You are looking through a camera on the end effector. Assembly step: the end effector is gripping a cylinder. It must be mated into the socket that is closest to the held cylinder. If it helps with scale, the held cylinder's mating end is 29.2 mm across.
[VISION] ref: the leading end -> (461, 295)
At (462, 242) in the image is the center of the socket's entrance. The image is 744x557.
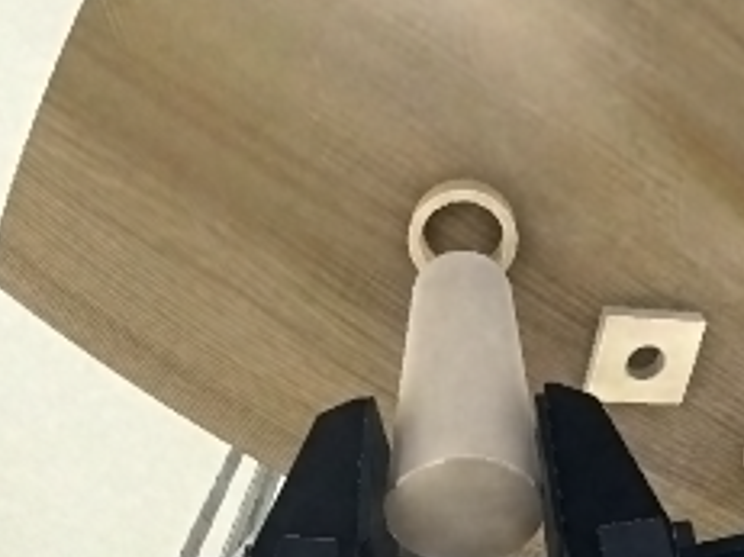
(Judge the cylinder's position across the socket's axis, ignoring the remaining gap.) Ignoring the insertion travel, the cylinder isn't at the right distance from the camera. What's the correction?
Move it farther from the camera.
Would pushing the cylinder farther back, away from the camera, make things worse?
No
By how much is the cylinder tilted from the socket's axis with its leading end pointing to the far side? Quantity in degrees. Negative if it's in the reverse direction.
-0.3
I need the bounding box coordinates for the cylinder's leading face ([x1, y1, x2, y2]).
[413, 250, 510, 337]
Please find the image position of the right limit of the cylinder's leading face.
(510, 295)
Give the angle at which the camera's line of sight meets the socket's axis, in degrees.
21.7
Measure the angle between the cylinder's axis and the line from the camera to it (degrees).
26.7
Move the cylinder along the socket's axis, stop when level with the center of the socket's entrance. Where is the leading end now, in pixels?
(462, 232)
